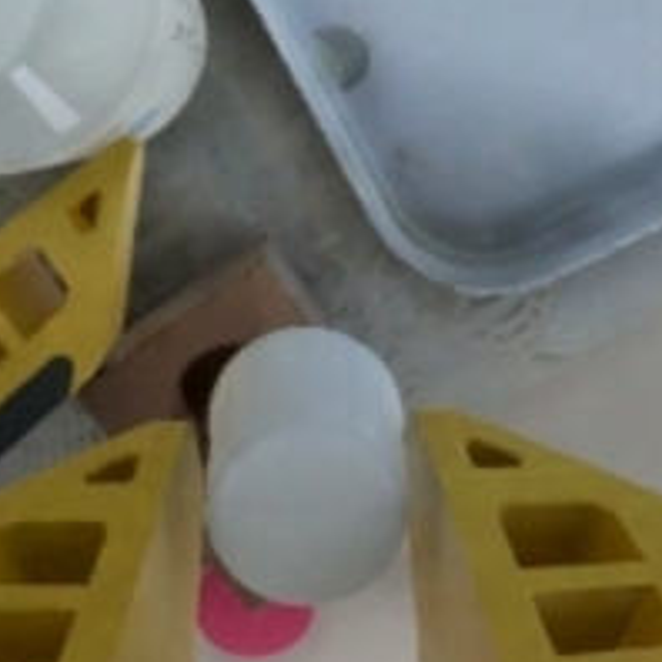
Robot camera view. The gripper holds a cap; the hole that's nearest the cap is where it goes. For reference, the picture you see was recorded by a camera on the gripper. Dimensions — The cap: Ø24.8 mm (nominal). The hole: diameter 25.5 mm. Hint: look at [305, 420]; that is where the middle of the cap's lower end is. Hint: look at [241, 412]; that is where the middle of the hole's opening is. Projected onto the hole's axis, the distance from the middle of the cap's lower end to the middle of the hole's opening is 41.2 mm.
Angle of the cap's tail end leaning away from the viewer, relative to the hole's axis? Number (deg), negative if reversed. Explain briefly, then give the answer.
If it were straight, the cap would be seen about 20° from end-on
It's seen about 19° from end-on
Its tail end leans 20 - 19 = 1° toward the viewer, so its leading end points away from the viewer
=> -1
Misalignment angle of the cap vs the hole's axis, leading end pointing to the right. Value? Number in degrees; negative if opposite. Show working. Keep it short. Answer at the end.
Leading end at [305, 420]
30 mm back along its center line: [307, 521]
If it were straight, that would be at [314, 525]
The difference has a component of 7.4 px to the left
At about 10.26 px/mm, that's 7.4 / 10.26 = 0.7 mm
Its tail end leans asin(0.7 / 30) = 1° that way, so its leading end points to the right
=> 1
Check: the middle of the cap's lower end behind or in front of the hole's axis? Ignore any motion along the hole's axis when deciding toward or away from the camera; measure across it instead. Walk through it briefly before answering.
Leading end at [305, 420], hole at [241, 412]
Gap along the axis ≈ 41.2 mm
Pushed straight in, it lands at [299, 339]
Its miss has a component of 75.4 px toward the viewer
Scale that way ≈ 5.48 px/mm
Offset = 75.4 / 5.48 = 13.8 mm
=> in front
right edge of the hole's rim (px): [313, 414]
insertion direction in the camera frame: [-0.04, -0.31, 0.95]
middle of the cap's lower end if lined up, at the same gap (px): [229, 514]
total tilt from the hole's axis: 2 deg
